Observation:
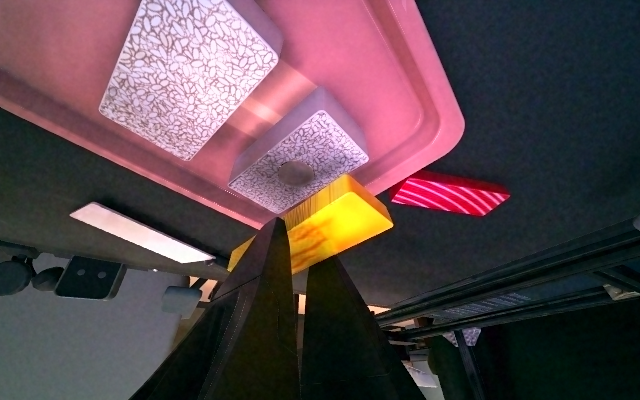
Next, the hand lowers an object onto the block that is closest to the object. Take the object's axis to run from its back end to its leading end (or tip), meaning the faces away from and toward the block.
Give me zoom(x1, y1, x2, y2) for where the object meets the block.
zoom(130, 20, 440, 330)
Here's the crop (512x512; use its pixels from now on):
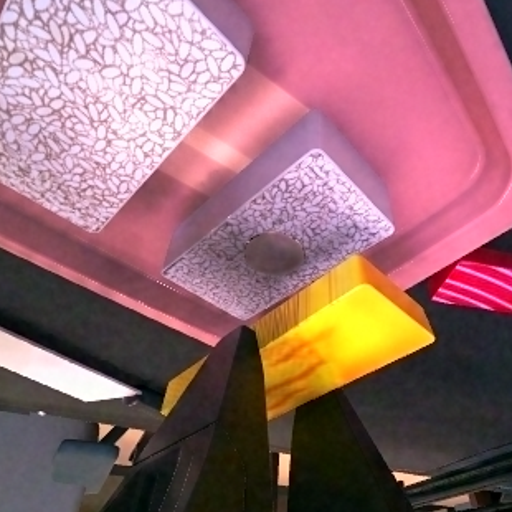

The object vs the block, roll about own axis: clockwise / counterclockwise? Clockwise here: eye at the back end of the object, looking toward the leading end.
counterclockwise

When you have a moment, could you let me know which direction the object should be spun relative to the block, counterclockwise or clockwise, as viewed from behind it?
Clockwise

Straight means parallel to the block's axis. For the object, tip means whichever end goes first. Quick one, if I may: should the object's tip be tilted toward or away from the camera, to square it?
Toward

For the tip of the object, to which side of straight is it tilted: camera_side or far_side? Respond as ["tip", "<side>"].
["tip", "far_side"]

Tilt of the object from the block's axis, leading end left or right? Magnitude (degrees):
right, 1°

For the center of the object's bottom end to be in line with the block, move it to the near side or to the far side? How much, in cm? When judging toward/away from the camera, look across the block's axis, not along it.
near side, 0.56 cm
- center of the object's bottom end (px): (281, 349)
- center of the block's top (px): (271, 255)
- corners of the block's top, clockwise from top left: (155, 275), (317, 144), (401, 233), (243, 323)
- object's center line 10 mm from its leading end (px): (279, 381)
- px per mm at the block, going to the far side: 2.3
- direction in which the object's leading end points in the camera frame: [0.00, -0.73, 0.68]
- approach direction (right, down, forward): [0.00, -0.79, 0.62]
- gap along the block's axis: 2.97 cm
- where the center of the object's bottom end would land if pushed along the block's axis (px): (285, 268)
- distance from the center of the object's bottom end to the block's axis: 0.73 cm
